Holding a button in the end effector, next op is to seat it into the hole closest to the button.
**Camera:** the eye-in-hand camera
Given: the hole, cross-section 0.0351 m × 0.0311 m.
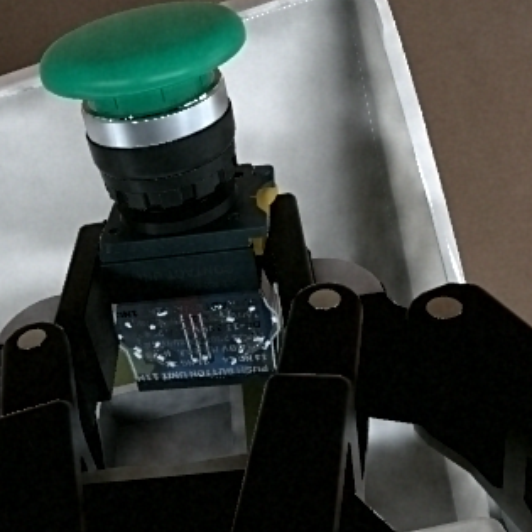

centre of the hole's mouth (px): [161, 429]
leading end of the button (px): [212, 345]
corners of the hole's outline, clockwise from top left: [101, 398], [228, 366], [234, 467], [88, 499]
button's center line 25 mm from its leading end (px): [192, 260]
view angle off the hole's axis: 45 degrees
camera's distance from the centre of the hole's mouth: 18.5 cm
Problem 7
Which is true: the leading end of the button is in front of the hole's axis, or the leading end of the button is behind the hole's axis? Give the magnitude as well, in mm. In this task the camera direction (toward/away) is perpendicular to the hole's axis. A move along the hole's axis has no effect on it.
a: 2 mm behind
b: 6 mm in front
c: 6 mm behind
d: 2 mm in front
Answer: c
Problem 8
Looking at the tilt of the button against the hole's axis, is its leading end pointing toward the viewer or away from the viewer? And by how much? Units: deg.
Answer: 1 degree toward
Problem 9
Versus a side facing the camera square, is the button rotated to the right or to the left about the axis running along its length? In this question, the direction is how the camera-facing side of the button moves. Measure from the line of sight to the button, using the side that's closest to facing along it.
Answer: left
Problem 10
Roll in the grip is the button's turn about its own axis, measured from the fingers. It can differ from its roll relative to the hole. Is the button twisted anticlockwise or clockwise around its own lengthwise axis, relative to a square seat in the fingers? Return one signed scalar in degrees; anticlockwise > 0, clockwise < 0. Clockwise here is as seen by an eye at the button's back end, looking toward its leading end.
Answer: -5
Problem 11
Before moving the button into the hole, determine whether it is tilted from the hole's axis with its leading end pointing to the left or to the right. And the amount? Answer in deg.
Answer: 8 degrees left
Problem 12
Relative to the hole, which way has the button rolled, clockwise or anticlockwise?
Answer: clockwise
